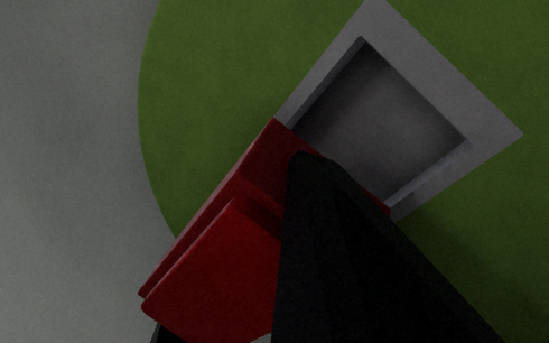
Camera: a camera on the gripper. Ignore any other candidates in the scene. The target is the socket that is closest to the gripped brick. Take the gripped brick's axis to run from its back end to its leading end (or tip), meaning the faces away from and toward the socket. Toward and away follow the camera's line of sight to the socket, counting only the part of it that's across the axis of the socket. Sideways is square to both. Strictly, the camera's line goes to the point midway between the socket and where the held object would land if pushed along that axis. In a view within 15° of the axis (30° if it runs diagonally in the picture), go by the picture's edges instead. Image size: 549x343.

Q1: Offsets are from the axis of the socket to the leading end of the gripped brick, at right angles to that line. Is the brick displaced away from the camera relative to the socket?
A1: Yes

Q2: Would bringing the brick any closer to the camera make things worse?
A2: No

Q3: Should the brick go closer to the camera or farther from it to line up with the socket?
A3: Closer

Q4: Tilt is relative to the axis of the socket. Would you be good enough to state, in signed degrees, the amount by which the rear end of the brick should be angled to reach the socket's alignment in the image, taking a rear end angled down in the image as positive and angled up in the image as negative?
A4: -14°

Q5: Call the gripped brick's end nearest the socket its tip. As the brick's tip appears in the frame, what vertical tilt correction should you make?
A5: Tip tilted down
